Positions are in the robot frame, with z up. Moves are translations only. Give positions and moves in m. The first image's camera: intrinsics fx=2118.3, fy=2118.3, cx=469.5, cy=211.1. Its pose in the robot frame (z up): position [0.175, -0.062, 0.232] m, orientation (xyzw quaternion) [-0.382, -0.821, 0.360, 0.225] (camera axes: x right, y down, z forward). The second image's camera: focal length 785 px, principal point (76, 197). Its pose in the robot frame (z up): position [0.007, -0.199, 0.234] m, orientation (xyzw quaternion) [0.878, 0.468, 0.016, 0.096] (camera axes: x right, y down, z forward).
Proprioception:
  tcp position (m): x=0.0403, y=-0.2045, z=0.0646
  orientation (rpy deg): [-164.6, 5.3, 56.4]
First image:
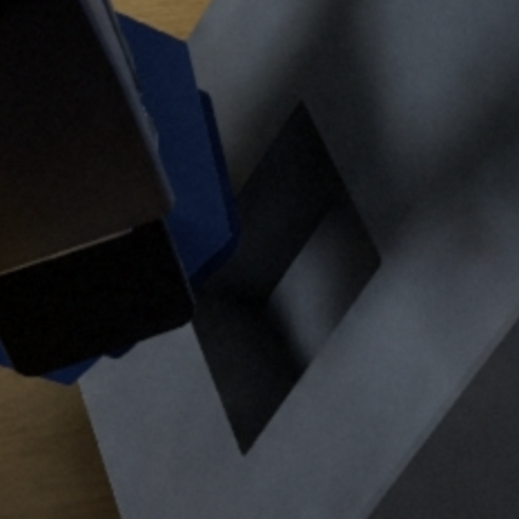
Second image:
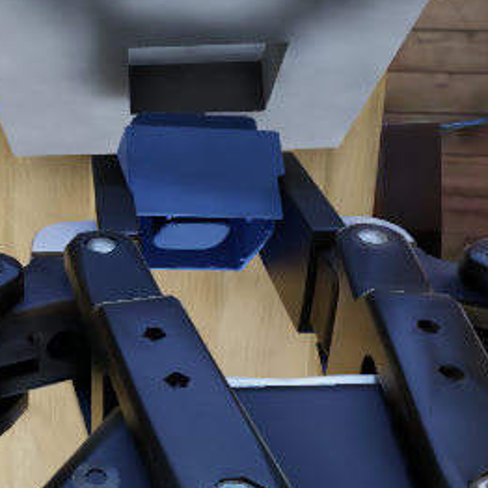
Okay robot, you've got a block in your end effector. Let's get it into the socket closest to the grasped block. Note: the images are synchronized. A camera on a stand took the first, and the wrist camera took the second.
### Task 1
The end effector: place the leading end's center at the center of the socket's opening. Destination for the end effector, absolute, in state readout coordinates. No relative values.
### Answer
x=0.0319, y=-0.1933, z=0.0578
